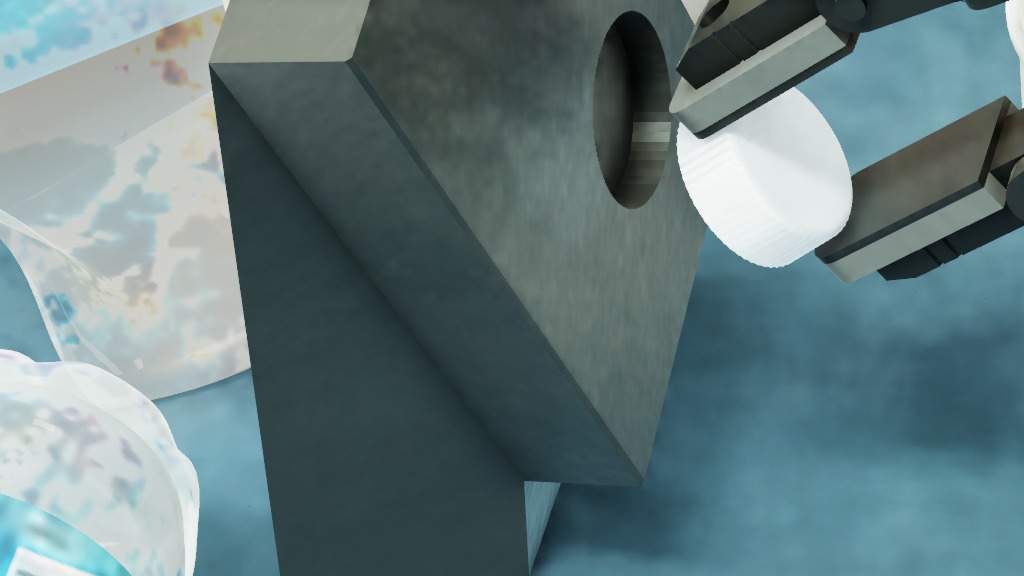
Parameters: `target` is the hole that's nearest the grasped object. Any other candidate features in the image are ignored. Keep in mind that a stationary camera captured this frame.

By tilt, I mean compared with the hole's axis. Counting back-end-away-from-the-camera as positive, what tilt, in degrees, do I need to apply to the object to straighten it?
16 degrees
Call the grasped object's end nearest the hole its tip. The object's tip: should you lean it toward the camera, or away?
toward
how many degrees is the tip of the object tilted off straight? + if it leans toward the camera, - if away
-16°
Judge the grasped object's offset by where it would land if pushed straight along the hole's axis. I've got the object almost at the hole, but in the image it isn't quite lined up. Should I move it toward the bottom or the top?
top
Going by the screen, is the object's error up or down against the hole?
The error is down on the screen.
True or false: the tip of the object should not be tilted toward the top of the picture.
False
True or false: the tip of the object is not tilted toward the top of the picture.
True
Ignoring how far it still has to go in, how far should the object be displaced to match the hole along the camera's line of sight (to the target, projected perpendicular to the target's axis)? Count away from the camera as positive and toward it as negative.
-4 mm
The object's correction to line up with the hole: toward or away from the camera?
Toward
